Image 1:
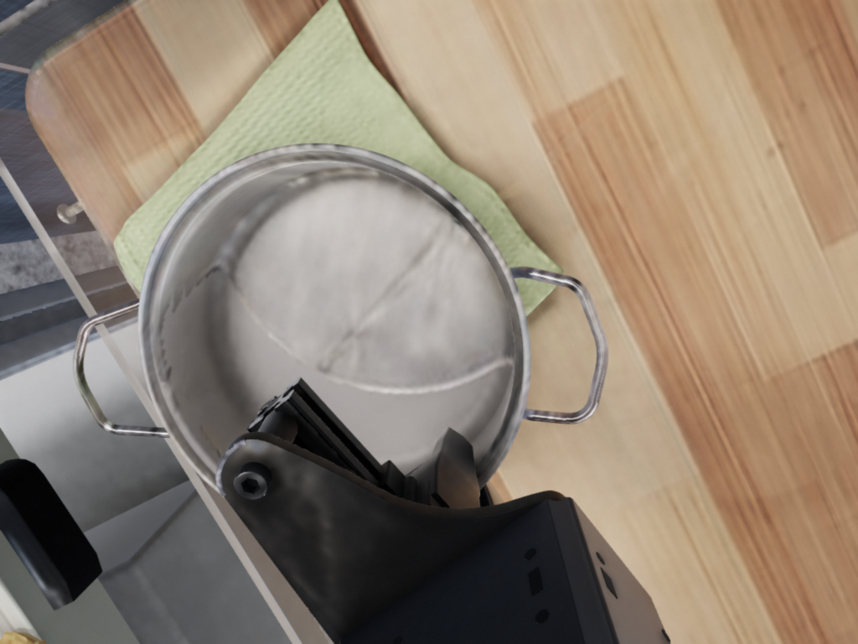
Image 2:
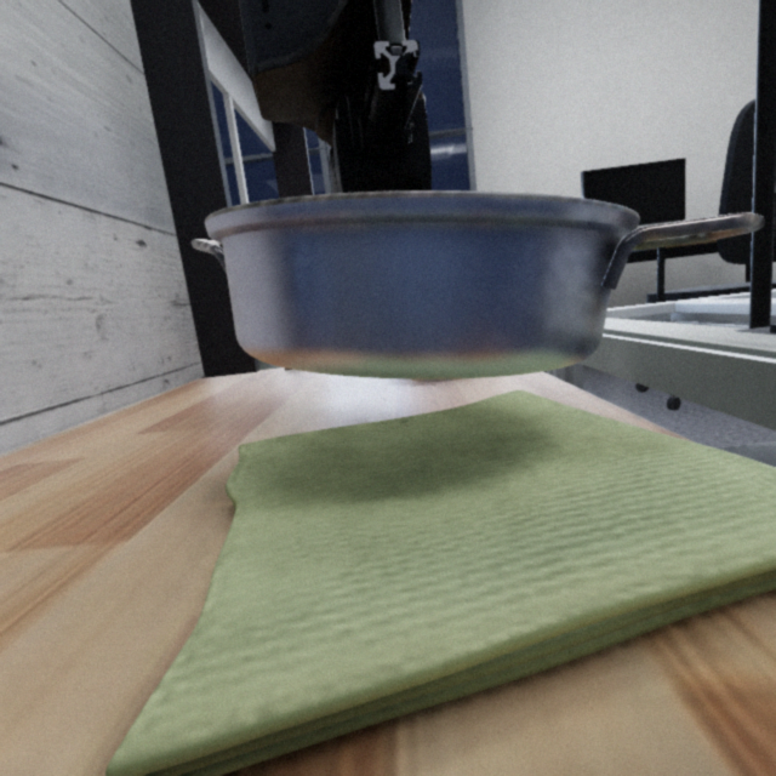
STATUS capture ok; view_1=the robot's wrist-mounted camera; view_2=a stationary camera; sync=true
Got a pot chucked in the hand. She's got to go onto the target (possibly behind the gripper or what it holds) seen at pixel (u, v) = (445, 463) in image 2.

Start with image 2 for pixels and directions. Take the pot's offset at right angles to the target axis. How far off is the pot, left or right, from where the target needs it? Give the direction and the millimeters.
4.6 mm left
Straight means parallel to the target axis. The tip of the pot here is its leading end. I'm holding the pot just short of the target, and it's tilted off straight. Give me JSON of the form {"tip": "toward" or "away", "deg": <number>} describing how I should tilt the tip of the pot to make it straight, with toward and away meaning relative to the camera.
{"tip": "toward", "deg": 2}
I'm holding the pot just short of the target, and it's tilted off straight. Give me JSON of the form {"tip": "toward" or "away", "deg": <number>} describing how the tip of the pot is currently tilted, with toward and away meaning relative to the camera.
{"tip": "away", "deg": 2}
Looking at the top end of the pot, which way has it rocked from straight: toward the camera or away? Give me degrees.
Toward the camera, 2°
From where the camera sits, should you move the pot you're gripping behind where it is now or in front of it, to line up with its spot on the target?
In front
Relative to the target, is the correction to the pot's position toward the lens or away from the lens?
Toward the lens
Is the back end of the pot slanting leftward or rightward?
It slants rightward.
